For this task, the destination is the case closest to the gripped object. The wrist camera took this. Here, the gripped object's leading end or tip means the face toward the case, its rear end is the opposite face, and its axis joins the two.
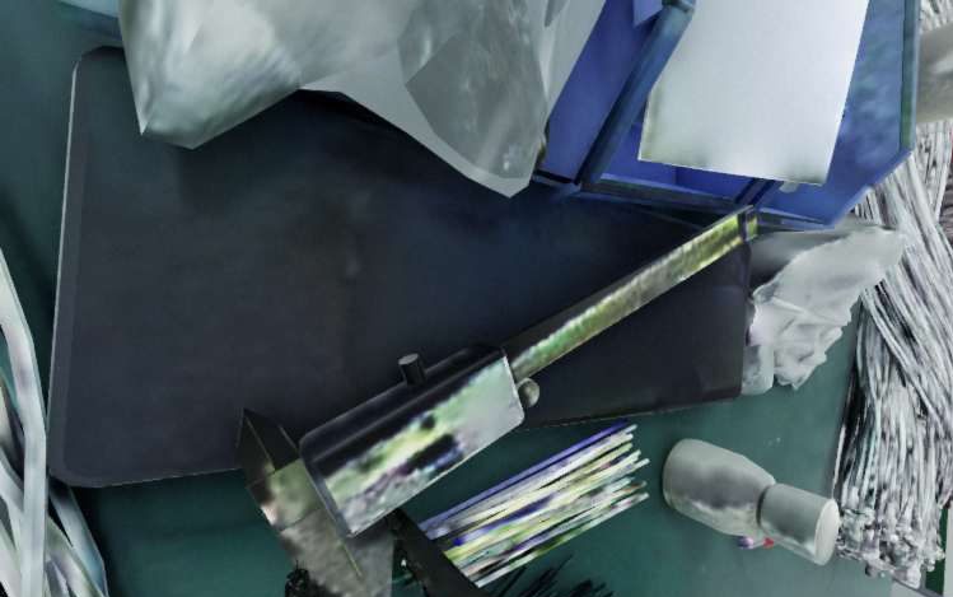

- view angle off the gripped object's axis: 46.8 degrees
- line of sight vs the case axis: 44.7 degrees
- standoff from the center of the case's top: 11.0 mm
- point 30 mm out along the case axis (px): [633, 310]
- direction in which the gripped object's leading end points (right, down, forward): [-0.52, -0.13, 0.85]

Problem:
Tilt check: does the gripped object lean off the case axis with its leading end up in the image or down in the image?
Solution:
up

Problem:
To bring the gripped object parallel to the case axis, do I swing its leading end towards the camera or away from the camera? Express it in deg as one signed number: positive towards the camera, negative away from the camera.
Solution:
0.8
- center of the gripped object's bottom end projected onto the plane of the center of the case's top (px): [572, 316]
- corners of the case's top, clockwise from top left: [77, 30], [754, 242], [743, 401], [42, 496]
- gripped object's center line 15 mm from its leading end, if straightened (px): [622, 321]
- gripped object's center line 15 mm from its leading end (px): [621, 324]
